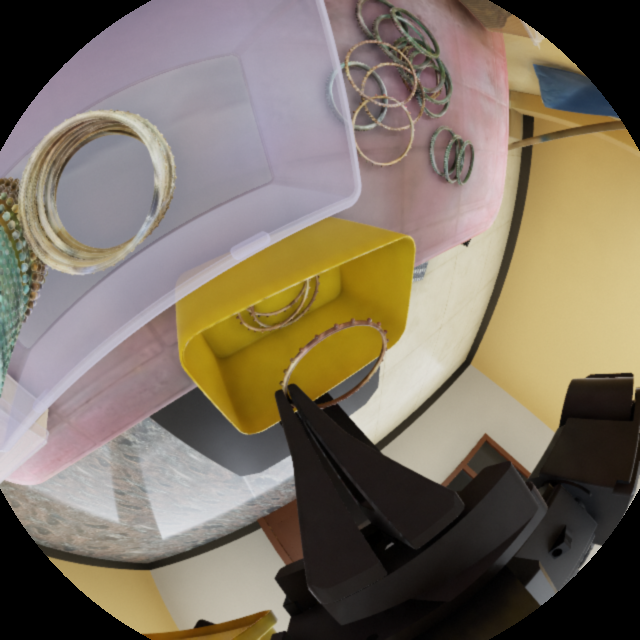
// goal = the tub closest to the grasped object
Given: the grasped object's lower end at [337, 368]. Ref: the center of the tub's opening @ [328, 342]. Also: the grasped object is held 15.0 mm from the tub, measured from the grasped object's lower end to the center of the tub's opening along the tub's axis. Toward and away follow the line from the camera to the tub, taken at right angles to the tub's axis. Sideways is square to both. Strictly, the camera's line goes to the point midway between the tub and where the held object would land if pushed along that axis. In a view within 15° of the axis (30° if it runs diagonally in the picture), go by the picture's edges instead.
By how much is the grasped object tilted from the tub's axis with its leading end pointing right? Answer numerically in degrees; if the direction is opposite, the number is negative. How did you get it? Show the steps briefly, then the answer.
Leading end at [337, 368]
10 mm back along its center line: [348, 383]
If it were straight, that would be at [350, 382]
The difference has a component of 2.3 px left
At about 2.26 px/mm, that's 2.3 / 2.26 = 1.0 mm
Its tail end leans asin(1.0 / 10) = 6° that way, so its leading end points right
Answer: 6
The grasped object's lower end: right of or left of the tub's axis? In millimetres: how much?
left, 6.0 mm
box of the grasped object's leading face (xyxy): [279, 316, 386, 408]
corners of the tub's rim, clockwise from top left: [172, 346], [415, 232], [402, 337], [247, 437]
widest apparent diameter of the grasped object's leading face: 124 px
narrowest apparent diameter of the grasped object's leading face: 68 px
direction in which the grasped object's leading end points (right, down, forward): [-0.46, -0.56, 0.69]
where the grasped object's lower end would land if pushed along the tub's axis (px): [319, 349]
